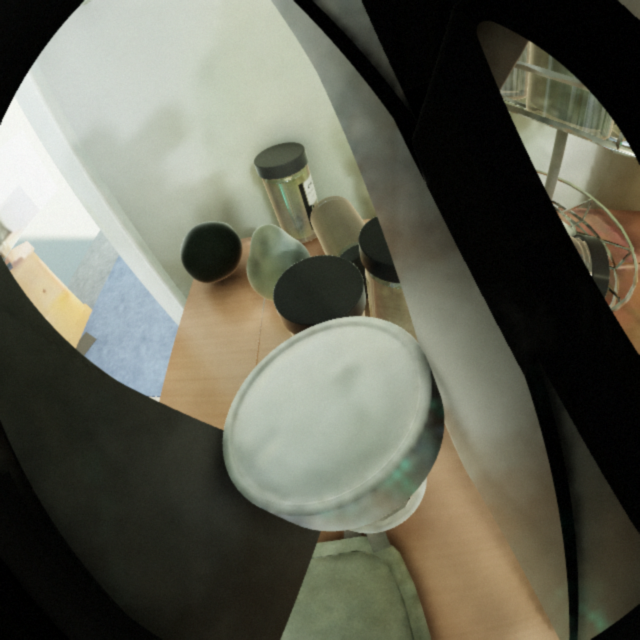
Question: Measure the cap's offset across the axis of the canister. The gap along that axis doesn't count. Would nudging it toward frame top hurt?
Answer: Yes
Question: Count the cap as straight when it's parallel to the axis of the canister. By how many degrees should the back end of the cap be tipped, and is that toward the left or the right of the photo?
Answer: 16°, toward the right.
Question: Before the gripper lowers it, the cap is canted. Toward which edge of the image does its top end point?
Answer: Left
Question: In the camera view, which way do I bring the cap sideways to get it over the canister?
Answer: To the right
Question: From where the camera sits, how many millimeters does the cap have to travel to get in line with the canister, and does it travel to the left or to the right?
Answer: 2.8 mm, to the right
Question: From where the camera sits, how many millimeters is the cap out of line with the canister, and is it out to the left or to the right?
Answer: 2.8 mm, to the left
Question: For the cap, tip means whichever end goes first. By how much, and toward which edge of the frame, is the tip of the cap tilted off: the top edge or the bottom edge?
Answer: 13° toward the bottom edge
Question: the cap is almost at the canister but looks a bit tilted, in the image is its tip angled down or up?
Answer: its tip is angled down.
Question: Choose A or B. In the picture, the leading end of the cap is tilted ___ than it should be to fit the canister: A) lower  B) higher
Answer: A
